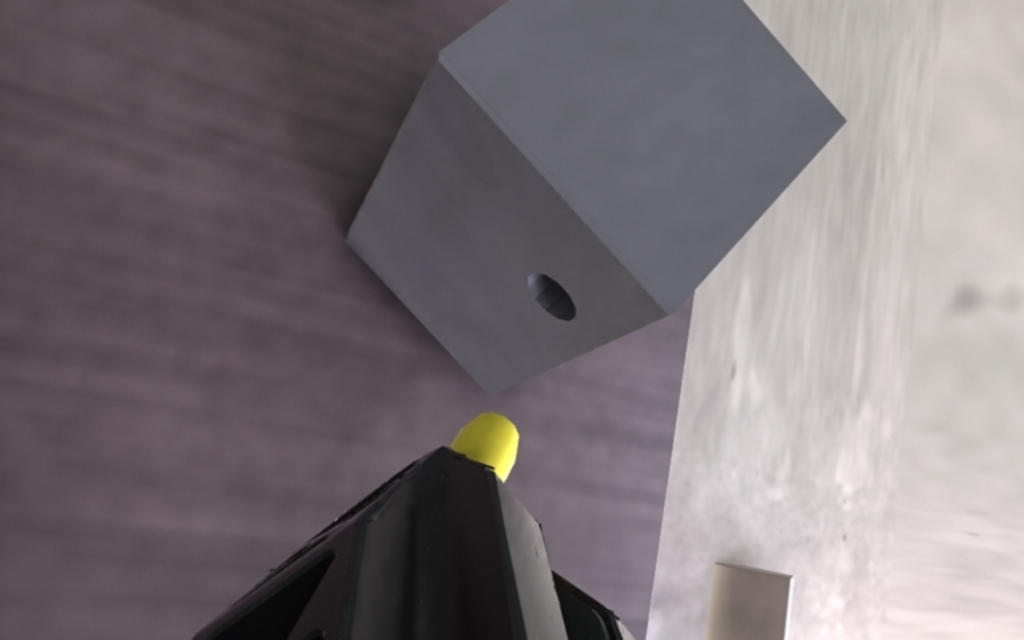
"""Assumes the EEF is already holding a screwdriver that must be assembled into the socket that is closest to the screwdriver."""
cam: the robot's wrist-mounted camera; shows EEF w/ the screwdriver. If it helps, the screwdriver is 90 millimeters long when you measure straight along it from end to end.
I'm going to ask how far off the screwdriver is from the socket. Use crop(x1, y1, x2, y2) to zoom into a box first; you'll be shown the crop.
crop(350, 180, 670, 500)
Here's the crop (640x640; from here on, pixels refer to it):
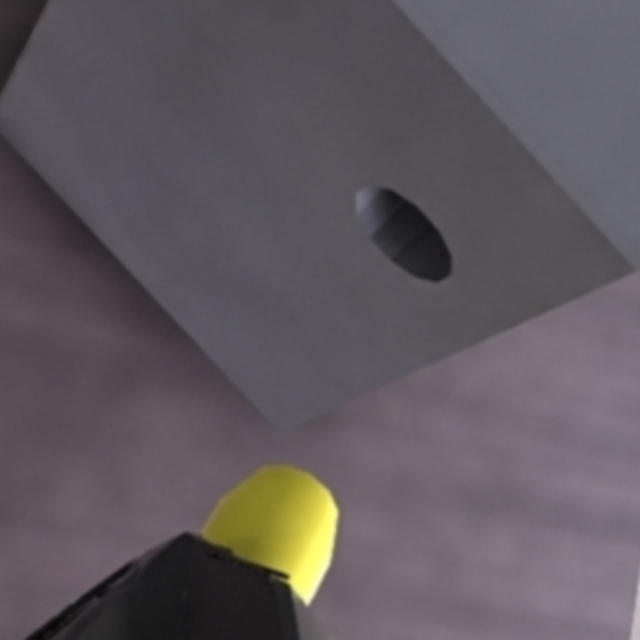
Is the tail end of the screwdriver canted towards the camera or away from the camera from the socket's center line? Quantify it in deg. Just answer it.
26° towards
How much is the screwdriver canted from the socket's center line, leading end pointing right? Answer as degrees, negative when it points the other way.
-9
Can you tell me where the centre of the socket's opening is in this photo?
(403, 234)
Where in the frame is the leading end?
(291, 503)
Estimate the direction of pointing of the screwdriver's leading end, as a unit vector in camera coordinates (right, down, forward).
[0.36, -0.54, 0.76]
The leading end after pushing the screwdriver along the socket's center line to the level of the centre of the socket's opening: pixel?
(480, 304)
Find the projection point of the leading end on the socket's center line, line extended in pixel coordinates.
(209, 426)
